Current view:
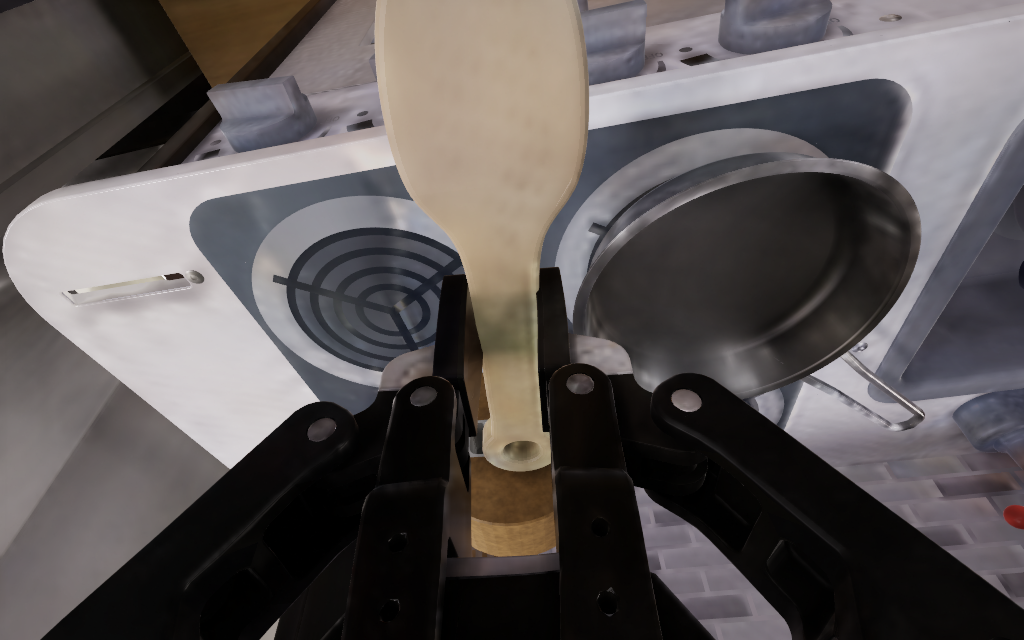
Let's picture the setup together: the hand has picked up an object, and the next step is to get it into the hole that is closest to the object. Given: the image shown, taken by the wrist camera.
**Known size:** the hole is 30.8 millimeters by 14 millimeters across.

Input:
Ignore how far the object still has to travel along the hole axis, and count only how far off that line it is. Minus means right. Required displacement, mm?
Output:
4.0 mm
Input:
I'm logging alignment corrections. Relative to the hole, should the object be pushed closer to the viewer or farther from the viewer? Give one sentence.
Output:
It should be pushed farther from the viewer.
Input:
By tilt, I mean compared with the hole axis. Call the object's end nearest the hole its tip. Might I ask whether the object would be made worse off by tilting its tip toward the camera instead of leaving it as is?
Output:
Yes
